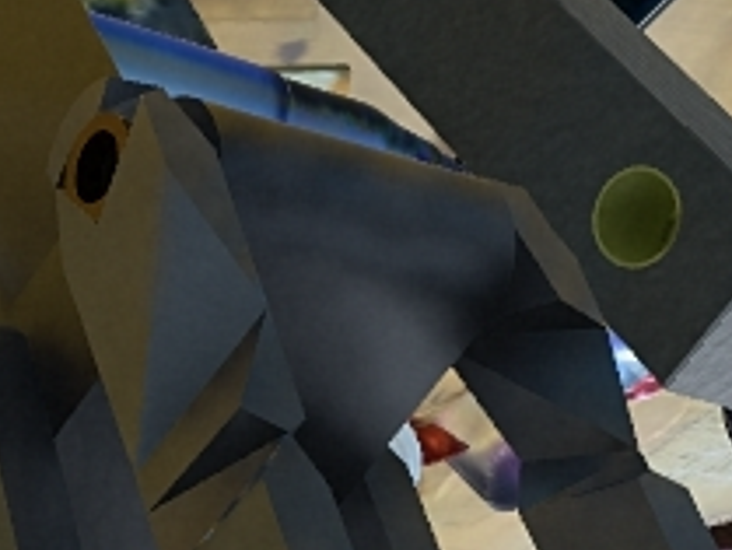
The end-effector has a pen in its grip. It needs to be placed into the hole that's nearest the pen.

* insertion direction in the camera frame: [0.63, 0.33, 0.71]

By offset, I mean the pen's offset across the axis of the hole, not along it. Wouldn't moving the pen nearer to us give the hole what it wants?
Yes

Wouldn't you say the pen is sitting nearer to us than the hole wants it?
No

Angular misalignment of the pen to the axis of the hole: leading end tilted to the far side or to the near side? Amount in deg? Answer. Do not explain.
11° to the near side

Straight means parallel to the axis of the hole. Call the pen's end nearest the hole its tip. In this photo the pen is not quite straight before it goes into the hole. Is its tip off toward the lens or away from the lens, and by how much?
Toward the lens, 11°
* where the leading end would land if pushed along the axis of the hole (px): [570, 214]
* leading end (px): [469, 178]
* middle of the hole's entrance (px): [636, 216]
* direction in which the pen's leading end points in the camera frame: [0.77, 0.31, 0.56]
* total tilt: 12°
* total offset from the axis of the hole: 8.6 mm
